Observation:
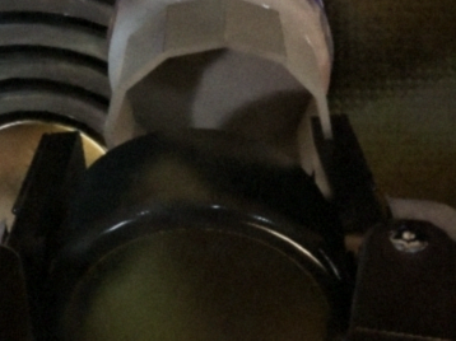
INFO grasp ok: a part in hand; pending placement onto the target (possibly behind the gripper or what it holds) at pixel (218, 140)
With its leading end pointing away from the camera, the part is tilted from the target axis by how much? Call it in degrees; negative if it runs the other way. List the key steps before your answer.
Leading end at (196, 238)
20 mm back along its center line: (197, 330)
If it were straight, that would be at (193, 337)
The difference has a component of 6.5 px nearer to the camera
At about 4.88 px/mm, that's 6.5 / 4.88 = 1.3 mm
Its back end leans asin(1.3 / 20) = 4° that way, so its leading end points further from the camera
So: 4

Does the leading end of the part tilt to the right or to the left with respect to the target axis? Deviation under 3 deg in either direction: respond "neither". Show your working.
Leading end at (196, 238)
20 mm back along its center line: (197, 330)
If it were straight, that would be at (193, 337)
The difference has a component of 3.4 px to the right
At about 7.02 px/mm, that's 3.4 / 7.02 = 0.5 mm
Its back end leans asin(0.5 / 20) = 1° that way, so its leading end points to the left
So: neither

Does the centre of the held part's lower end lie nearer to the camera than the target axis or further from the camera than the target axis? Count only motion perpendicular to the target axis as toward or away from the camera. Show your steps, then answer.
Leading end at (196, 238), target at (218, 140)
Gap along the axis ≈ 10.9 mm
Pushed straight on, it lands at (197, 195)
Its miss has a component of 55.3 px further from the camera
Scale that way ≈ 4.56 px/mm
Offset = 55.3 / 4.56 = 12.1 mm
So: Further
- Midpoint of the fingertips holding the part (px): (197, 164)
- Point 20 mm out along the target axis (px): (220, 220)
